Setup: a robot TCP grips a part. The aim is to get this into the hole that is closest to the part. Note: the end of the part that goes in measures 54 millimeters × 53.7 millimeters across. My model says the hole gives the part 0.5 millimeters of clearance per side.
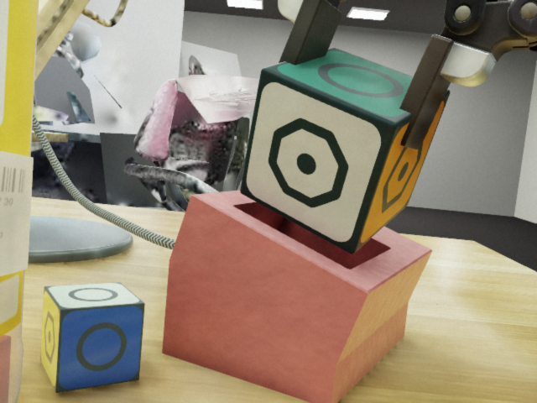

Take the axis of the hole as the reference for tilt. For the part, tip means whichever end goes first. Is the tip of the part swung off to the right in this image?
Yes.
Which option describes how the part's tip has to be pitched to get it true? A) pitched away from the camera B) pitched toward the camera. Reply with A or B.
B
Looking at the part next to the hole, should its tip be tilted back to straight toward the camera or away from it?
Its tip should be tilted back toward the camera.
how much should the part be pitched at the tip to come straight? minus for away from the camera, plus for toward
+17°
